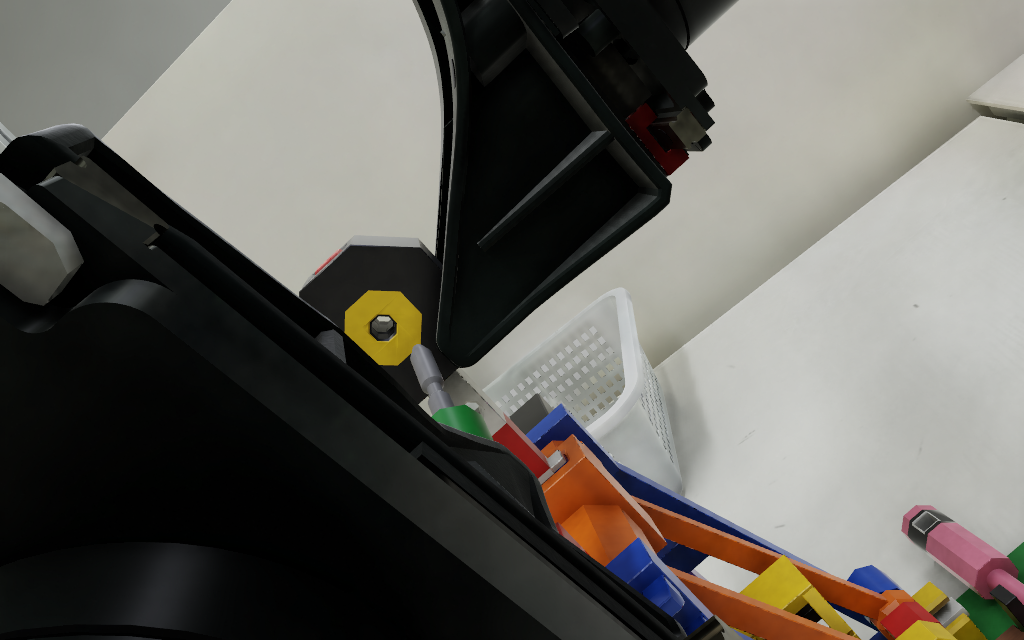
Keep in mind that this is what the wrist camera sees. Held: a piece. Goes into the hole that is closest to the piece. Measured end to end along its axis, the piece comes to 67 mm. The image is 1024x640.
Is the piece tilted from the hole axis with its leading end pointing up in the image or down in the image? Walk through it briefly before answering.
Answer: Leading end at (417, 347)
30 mm back along its center line: (447, 420)
If it were straight, that would be at (421, 376)
The difference has a component of 49.2 px down in the image
At about 4.03 px/mm, that's 49.2 / 4.03 = 12.2 mm
Its rear end leans asin(12.2 / 30) = 24° that way, so its leading end points up in the image
Answer: Up
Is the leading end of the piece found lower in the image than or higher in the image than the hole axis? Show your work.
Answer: Leading end at (417, 347), hole at (383, 328)
Gap along the axis ≈ 20.1 mm
Pushed straight in, it lands at (415, 332)
Its miss has a component of 5.4 px down in the image
Scale that way ≈ 3.36 px/mm
Offset = 5.4 / 3.36 = 1.6 mm
Answer: Lower
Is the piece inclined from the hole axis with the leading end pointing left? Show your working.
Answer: Leading end at (417, 347)
30 mm back along its center line: (447, 420)
If it were straight, that would be at (421, 376)
The difference has a component of 25.7 px right
At about 4.19 px/mm, that's 25.7 / 4.19 = 6.1 mm
Its rear end leans asin(6.1 / 30) = 12° that way, so its leading end points left
Answer: Yes
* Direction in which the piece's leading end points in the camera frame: [-0.33, -0.56, 0.76]
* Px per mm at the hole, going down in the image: 3.4
